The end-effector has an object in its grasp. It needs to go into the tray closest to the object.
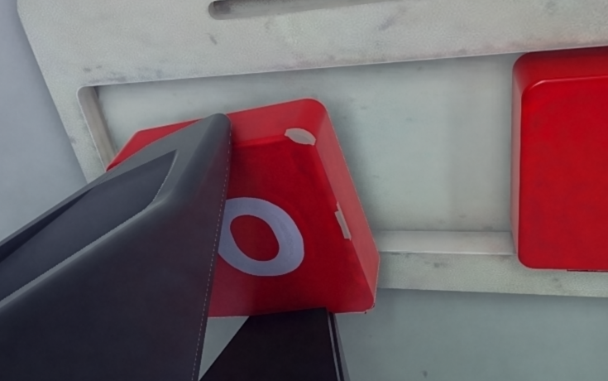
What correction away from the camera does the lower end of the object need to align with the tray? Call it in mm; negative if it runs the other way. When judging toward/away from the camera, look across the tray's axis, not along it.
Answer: -3.5
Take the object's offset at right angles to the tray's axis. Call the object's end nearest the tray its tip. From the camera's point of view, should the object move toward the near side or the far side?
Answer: Toward the near side.
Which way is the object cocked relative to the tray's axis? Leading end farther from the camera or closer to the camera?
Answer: Closer
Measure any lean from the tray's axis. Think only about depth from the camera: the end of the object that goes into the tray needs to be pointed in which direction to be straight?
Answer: Away from the camera
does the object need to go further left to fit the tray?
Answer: no
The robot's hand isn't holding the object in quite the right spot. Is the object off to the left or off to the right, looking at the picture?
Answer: It's off to the left.
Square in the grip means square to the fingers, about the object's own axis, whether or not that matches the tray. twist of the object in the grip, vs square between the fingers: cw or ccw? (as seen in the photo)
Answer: cw
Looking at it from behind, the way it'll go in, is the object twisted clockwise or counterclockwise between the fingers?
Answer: clockwise
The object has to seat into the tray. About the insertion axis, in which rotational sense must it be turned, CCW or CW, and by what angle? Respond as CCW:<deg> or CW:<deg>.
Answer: CW:9
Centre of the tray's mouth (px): (293, 168)
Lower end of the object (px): (255, 198)
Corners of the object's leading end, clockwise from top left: (126, 131), (322, 92), (383, 265), (206, 277)
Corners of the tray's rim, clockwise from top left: (72, 87), (536, 50), (527, 254), (134, 245)
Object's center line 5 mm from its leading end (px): (246, 220)
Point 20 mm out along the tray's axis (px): (265, 256)
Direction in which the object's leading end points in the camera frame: [0.26, -0.52, 0.81]
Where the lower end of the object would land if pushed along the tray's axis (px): (264, 175)
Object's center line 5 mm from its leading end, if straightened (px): (247, 219)
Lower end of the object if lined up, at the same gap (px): (286, 191)
